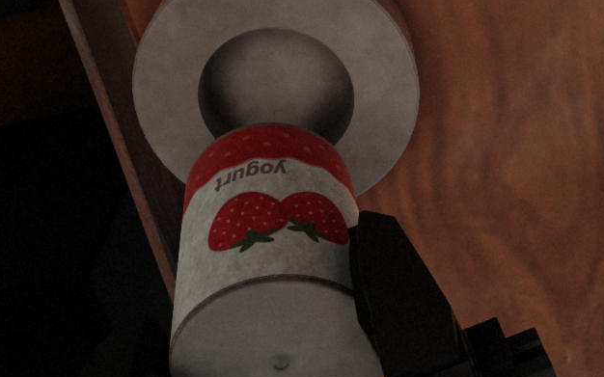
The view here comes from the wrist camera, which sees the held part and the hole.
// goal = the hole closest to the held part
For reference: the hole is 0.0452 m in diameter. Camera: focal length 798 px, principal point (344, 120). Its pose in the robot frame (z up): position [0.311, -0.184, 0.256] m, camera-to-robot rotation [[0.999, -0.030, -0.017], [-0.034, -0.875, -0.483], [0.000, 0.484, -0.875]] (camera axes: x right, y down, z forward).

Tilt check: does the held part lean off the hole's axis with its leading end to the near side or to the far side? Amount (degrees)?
0 degrees
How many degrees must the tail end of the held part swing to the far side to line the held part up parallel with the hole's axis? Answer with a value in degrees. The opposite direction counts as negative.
0
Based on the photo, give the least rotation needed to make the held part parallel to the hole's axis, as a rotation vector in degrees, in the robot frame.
[-2, -7, 0]
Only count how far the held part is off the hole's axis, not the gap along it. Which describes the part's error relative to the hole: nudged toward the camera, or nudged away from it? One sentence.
It's nudged away from the camera.
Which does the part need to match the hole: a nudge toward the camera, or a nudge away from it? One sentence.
It needs a nudge toward the camera.
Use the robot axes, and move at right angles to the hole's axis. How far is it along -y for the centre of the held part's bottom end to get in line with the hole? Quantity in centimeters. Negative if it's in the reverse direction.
-1.24
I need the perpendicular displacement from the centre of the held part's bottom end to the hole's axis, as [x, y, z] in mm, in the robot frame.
[0.6, 12.4, 0.0]
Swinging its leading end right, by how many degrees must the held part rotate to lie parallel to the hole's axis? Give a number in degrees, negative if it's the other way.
7
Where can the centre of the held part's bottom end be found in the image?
(269, 191)
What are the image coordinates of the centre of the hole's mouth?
(276, 100)
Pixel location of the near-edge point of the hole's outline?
(287, 28)
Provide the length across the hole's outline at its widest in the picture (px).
157 px
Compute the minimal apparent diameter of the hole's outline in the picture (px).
137 px
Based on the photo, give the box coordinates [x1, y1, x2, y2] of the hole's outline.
[197, 27, 354, 166]
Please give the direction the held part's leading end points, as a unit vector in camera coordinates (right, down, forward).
[-0.12, -0.51, 0.85]
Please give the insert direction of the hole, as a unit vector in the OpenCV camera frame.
[0.00, -0.48, 0.88]
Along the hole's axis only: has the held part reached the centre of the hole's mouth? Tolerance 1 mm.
no
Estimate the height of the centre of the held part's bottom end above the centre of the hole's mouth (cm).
2.86 cm
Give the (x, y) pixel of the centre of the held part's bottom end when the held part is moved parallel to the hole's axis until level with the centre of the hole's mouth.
(277, 137)
